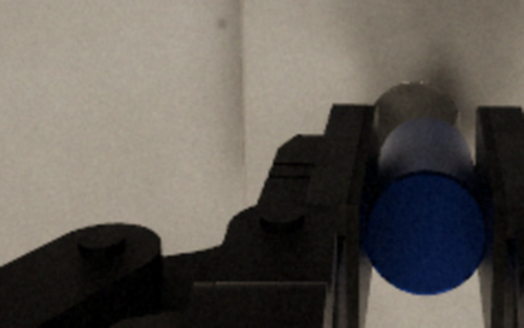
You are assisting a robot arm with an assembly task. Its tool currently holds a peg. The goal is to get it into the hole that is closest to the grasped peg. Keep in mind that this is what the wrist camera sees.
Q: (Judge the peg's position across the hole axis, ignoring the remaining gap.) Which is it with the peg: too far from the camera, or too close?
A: Too far from the camera, 4 mm.

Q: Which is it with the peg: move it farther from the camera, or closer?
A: Move it closer to the camera, 4 mm.

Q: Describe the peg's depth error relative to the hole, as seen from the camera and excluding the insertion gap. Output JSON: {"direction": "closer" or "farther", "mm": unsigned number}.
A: {"direction": "farther", "mm": 4}

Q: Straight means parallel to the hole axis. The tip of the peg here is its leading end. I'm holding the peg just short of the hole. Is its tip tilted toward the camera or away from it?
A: Away from the camera.

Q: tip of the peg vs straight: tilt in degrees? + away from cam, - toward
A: +8°

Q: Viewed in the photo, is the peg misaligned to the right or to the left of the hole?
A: Right
